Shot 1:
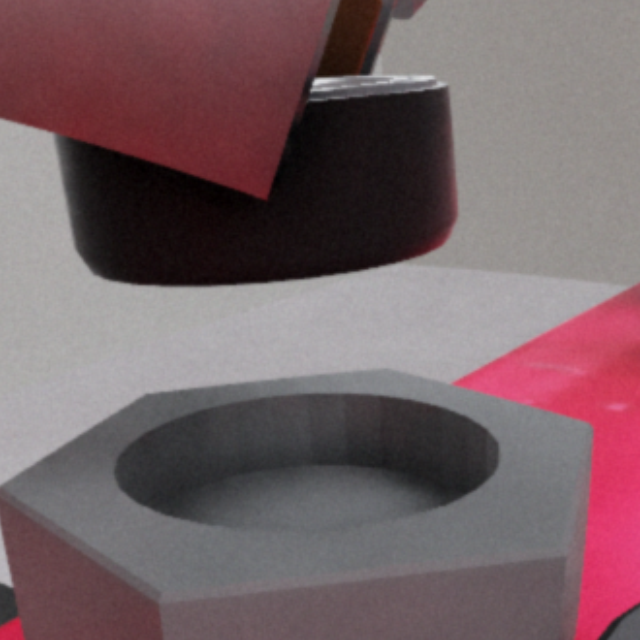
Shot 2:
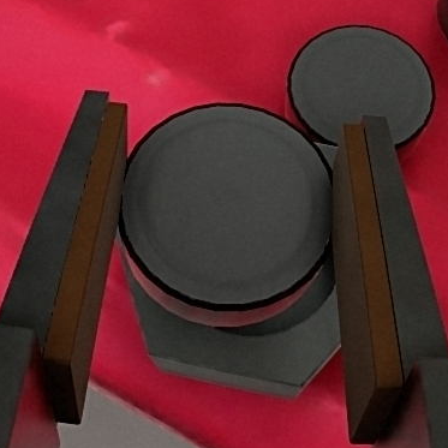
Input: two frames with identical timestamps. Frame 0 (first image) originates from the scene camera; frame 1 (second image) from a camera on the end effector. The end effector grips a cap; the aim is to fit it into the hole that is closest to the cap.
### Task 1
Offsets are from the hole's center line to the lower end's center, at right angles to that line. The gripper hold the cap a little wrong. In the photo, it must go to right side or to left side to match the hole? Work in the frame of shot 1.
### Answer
Right side

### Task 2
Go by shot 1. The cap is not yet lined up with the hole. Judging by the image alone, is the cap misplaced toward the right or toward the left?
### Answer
Toward the left

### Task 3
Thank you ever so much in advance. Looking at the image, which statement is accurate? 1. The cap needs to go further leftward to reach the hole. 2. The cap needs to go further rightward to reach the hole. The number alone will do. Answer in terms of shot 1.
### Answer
2

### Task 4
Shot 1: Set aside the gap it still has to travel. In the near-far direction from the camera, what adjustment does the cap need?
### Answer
Move it nearer the camera.

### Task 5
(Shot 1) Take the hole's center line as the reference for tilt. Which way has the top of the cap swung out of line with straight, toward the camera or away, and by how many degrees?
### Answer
Toward the camera, 4°

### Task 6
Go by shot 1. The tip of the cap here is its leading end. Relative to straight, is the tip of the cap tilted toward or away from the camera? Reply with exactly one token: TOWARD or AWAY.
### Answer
AWAY

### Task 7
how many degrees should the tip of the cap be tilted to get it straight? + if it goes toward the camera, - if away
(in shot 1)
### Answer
+4°
